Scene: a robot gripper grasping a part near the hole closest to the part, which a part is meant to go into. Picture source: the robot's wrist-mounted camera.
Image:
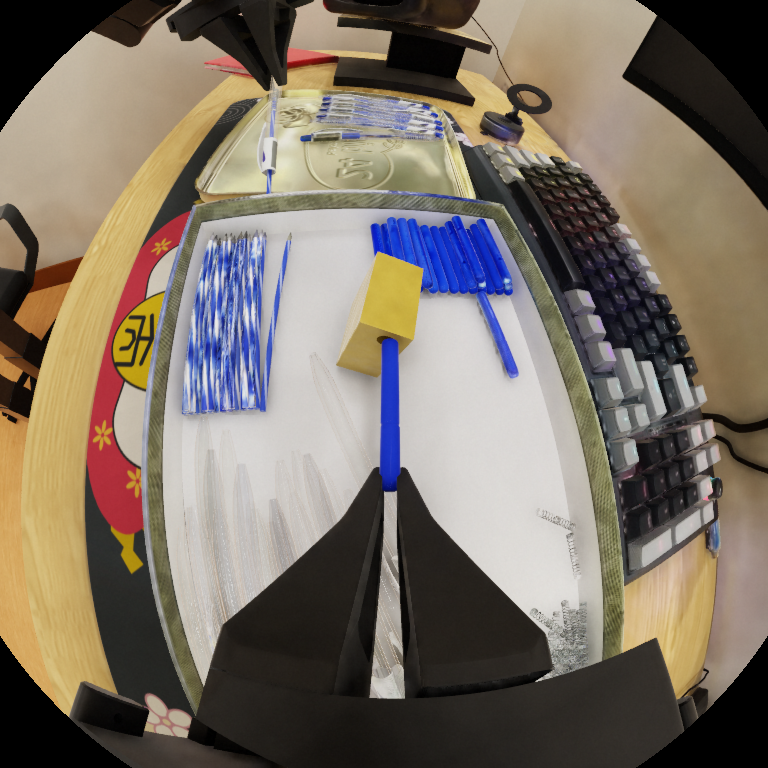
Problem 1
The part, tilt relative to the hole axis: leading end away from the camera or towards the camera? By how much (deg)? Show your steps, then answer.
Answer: If it were straight, the part would be seen about 60° from end-on
It's seen about 54° from end-on
Its back end leans 60 - 54 = 6° towards the camera, so its leading end points away from the camera
Answer: Away, 6°
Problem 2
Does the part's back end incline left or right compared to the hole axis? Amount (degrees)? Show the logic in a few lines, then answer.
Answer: Leading end at (389, 343)
50 mm back along its center line: (390, 472)
If it were straight, that would be at (366, 473)
The difference has a component of 22.5 px right
At about 3.07 px/mm, that's 22.5 / 3.07 = 7.3 mm
Its back end leans asin(7.3 / 50) = 8° that way, so its leading end points left
Answer: Right, 8°
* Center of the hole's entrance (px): (385, 340)
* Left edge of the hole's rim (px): (376, 339)
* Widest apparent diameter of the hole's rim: 19 px
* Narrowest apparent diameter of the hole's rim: 9 px
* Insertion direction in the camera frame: [0.16, -0.91, 0.38]
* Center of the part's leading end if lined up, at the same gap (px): (385, 342)
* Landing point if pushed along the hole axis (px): (390, 341)
